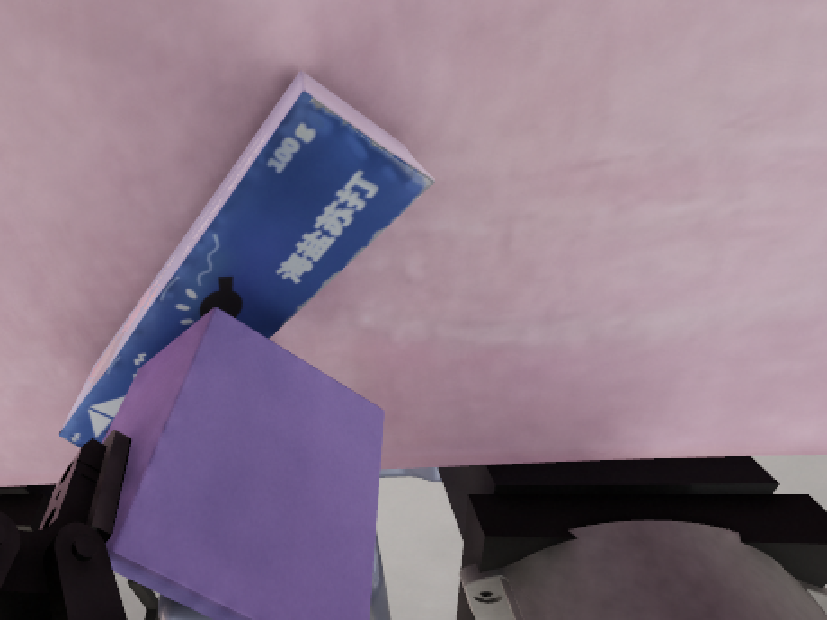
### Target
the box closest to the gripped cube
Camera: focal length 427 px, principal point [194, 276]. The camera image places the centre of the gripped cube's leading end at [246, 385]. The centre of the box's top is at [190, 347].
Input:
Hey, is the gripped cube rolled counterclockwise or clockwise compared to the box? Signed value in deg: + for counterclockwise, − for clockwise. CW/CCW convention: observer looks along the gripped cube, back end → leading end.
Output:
-1
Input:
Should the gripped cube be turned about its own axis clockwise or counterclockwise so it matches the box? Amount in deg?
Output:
counterclockwise, 1°
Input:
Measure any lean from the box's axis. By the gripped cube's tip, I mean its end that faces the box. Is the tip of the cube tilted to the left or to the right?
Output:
The tip is tilted to the right.
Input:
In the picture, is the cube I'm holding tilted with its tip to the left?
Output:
No
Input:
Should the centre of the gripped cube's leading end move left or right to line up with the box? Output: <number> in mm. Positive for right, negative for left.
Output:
-24.6
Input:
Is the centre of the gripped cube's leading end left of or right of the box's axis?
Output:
right
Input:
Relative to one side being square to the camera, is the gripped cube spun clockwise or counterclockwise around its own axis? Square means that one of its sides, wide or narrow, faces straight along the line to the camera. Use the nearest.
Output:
clockwise
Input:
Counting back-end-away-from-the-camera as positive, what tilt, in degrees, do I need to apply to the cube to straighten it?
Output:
-17 degrees
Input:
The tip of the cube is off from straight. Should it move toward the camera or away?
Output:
away
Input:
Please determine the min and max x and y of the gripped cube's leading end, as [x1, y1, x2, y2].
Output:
[139, 303, 385, 440]
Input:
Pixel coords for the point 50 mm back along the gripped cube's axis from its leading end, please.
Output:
[205, 524]
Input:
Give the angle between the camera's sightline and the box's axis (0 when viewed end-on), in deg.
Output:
43°
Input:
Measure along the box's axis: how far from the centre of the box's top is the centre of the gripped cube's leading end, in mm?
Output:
16.2 mm
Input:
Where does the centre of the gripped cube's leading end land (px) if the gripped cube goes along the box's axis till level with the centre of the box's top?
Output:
[248, 356]
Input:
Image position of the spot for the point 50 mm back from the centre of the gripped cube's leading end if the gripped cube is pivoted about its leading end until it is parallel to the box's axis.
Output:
[237, 514]
